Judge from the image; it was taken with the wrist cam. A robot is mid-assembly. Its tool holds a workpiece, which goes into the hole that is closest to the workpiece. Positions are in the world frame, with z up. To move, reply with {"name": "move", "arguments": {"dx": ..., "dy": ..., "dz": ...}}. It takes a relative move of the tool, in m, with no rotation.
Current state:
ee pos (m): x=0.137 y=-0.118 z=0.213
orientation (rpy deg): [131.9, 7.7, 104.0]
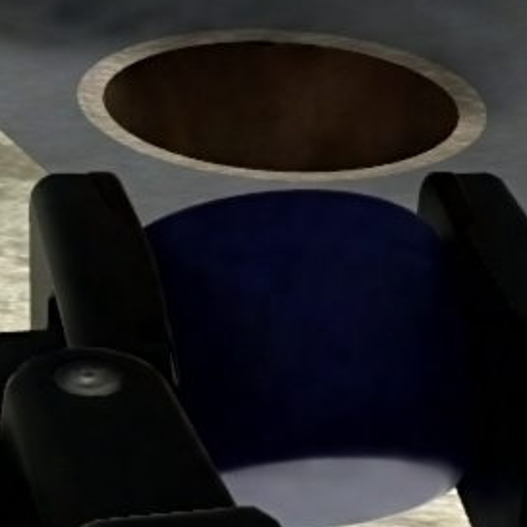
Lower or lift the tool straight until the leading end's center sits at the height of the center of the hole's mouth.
{"name": "move", "arguments": {"dx": 0.000, "dy": 0.000, "dz": -0.013}}
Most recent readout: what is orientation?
[131.9, 7.7, 104.0]
